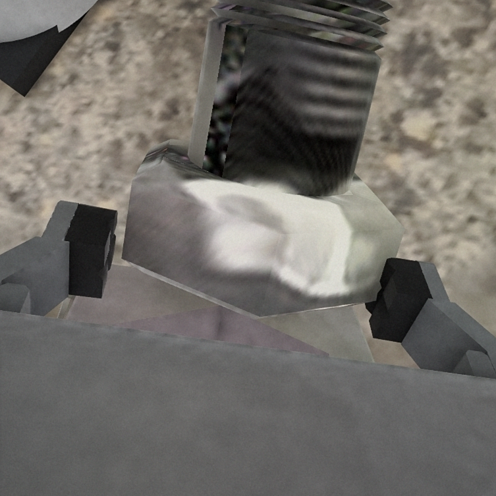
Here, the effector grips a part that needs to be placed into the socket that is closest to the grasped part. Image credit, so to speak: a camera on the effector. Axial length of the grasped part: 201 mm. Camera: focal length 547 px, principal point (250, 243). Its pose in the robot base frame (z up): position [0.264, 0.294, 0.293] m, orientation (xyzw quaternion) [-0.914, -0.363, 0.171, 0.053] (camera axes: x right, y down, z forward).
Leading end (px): (248, 265)
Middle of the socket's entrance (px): (222, 379)
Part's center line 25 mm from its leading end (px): (264, 189)
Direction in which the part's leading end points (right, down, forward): [-0.19, 0.91, 0.36]
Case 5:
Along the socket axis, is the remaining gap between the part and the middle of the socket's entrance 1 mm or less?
No
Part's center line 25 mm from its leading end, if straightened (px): (263, 191)
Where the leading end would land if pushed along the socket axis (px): (231, 344)
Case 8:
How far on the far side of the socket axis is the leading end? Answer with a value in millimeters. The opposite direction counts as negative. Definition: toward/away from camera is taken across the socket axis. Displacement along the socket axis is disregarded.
19
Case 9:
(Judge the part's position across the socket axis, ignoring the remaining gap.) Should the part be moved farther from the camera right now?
No
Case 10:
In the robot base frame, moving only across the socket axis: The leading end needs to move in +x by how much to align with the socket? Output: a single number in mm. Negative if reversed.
9
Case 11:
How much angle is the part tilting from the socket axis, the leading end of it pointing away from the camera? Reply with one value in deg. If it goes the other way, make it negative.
-4
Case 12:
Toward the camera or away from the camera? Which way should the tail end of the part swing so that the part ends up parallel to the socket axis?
Toward
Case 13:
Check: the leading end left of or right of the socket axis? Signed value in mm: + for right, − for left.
0
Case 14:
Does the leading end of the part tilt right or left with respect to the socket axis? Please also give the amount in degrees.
0°
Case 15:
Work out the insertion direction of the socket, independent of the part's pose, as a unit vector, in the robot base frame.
[0.30, -0.79, -0.54]
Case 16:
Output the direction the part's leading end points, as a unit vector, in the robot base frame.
[0.33, -0.81, -0.48]
